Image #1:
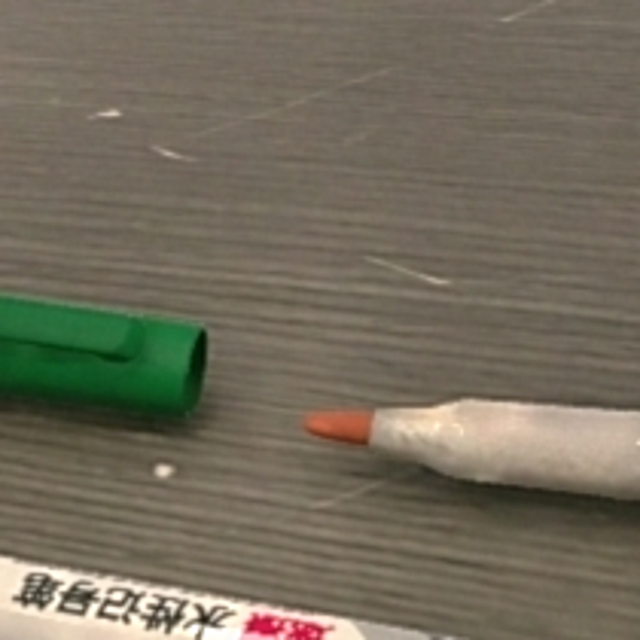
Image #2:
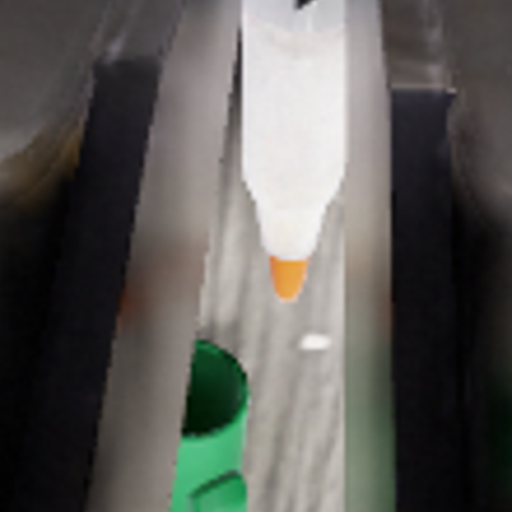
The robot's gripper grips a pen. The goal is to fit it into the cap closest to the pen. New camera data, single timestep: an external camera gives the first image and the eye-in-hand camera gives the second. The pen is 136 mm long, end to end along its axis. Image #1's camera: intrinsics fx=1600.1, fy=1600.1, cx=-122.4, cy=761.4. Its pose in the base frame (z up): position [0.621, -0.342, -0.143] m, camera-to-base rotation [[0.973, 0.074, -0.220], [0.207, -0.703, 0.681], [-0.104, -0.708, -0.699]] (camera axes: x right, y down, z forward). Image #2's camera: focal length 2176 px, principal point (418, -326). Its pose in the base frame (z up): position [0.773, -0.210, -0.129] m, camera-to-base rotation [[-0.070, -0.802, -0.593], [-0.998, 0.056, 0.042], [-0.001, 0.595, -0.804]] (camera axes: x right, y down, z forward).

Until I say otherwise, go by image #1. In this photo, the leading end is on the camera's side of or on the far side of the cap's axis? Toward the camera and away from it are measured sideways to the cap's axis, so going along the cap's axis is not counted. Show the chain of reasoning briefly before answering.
Image #1: leading end at (303, 423), cap at (196, 372)
Image #2: leading end at (286, 296), cap at (188, 388)
Let g be the gap along the axis, d the offset away from image #1's camera, and s the offset downward in image #1
s ≈ 3.8 mm
In image #1 it looks 12.3 mm out along the axis: 0.98 g + 0.21 d = 12.3
In image #2 it looks 7.3 mm across the axis (right is positive): -0.85 d + 0.53 s = 7.3
Solving: g = 13.9 mm, d = -6.2 mm
=> Camera's side

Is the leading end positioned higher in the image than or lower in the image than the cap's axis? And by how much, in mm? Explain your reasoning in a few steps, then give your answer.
Leading end at (303, 423), cap at (196, 372)
Gap along the axis ≈ 13.9 mm
Pushed straight in, it lands at (178, 405)
Its miss has a component of 34.6 px down in the image
Scale that way ≈ 9.12 px/mm
Offset = 34.6 / 9.12 = 3.8 mm
=> 3.8 mm lower

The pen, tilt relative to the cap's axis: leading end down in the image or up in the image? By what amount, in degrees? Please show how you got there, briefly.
Leading end at (303, 423)
20 mm back along its center line: (497, 442)
If it were straight, that would be at (495, 451)
The difference has a component of 8.9 px up in the image
At about 9.88 px/mm, that's 8.9 / 9.88 = 0.9 mm
Its tail end leans asin(0.9 / 20) = 3° that way, so its leading end points down in the image
=> 3° down
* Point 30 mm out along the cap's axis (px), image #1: (468, 410)
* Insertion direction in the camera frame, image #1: [-0.91, -0.22, 0.35]
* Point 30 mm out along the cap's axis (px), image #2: (214, 157)
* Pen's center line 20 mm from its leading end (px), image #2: (295, 134)
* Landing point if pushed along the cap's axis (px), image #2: (271, 397)
